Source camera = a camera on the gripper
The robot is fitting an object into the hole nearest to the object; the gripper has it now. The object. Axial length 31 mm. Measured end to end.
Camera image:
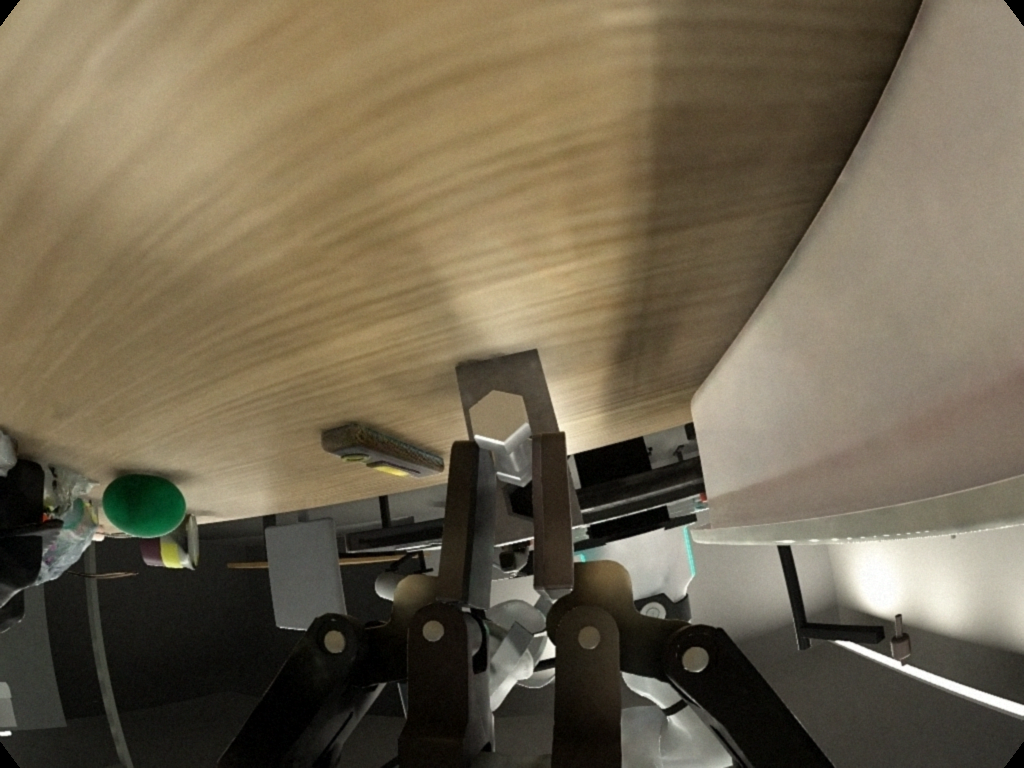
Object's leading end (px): (518, 464)
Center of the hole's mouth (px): (528, 496)
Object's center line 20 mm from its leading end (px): (506, 436)
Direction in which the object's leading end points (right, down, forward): [0.15, 0.49, 0.86]

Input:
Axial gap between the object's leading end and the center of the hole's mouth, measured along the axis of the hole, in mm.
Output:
Unclear when looking along the axis: about 26 to 42 mm. A side view would settle it.
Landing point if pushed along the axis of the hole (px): (521, 482)

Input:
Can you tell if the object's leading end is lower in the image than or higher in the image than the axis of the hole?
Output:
Higher

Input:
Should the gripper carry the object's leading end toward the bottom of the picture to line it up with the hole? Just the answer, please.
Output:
Yes

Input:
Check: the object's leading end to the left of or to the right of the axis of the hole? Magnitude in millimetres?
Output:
2.5 mm left

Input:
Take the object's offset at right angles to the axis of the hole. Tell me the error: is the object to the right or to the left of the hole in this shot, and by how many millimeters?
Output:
To the left, 2.5 millimeters

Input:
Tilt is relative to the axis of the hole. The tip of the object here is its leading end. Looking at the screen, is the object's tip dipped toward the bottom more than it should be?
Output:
Yes

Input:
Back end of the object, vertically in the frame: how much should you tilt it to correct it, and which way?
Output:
9°, down
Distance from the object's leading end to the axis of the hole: 5.6 mm
